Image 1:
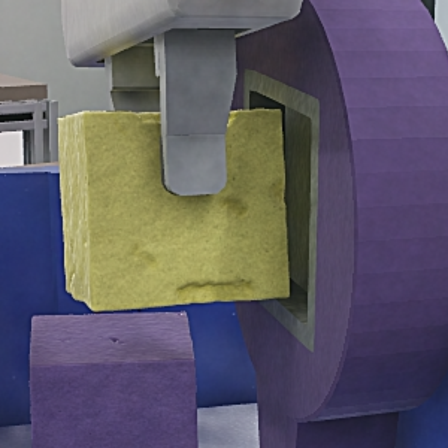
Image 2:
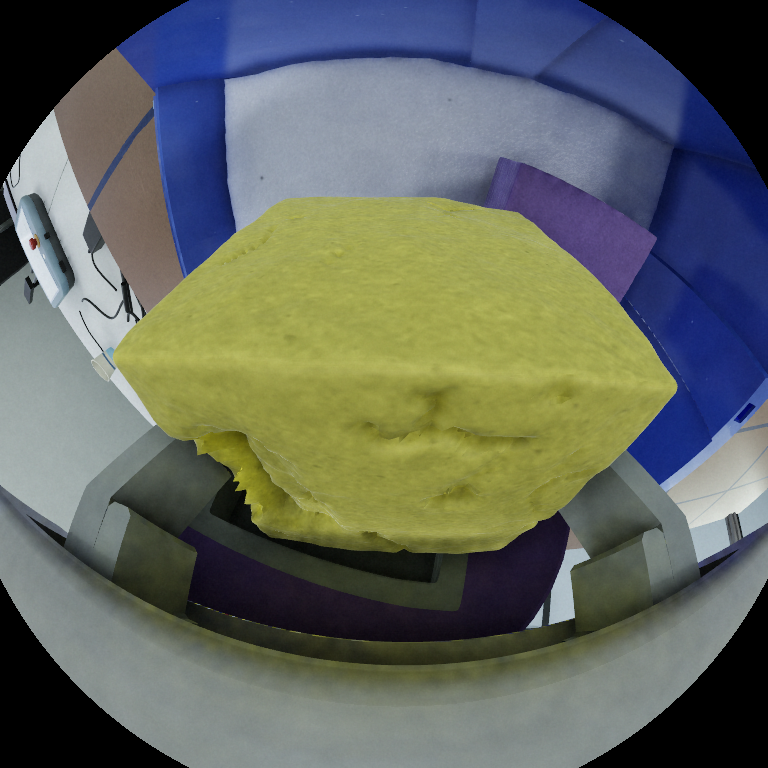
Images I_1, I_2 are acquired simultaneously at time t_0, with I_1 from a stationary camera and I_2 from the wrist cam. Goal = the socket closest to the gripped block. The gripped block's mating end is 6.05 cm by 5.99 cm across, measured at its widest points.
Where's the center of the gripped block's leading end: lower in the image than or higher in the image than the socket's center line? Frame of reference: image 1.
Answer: higher
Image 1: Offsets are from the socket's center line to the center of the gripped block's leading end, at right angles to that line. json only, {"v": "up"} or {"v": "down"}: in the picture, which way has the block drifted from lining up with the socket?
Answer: {"v": "up"}
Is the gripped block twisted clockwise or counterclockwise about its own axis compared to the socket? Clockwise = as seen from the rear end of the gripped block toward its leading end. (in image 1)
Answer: counterclockwise
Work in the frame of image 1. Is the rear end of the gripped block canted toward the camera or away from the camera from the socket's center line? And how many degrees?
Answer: 0°
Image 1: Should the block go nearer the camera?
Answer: Yes
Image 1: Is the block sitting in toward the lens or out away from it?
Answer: out
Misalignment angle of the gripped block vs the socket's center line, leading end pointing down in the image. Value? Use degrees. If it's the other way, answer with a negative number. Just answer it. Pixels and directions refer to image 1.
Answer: 0
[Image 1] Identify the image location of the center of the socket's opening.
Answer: (277, 203)
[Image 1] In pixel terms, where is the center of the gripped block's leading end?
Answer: (261, 200)
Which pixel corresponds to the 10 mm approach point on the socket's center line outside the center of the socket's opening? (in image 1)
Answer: (247, 204)
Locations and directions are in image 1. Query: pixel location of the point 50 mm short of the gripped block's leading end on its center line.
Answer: (111, 207)
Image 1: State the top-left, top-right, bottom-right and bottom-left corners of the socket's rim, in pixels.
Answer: (249, 88), (311, 117), (307, 329), (248, 274)
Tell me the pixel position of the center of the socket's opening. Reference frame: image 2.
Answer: (345, 450)
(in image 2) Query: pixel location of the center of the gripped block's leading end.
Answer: (389, 452)
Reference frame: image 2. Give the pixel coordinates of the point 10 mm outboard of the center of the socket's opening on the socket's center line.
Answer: (342, 431)
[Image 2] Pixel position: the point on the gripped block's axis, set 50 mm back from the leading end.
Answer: (401, 297)
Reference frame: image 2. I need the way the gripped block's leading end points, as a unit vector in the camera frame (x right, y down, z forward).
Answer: [-0.02, 0.69, 0.72]
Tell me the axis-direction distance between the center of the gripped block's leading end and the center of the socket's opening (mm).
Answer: 1.4 mm
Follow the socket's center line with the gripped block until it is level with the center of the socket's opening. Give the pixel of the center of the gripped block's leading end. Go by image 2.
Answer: (389, 454)
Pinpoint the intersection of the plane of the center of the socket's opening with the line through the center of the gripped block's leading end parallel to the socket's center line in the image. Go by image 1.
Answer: (265, 200)
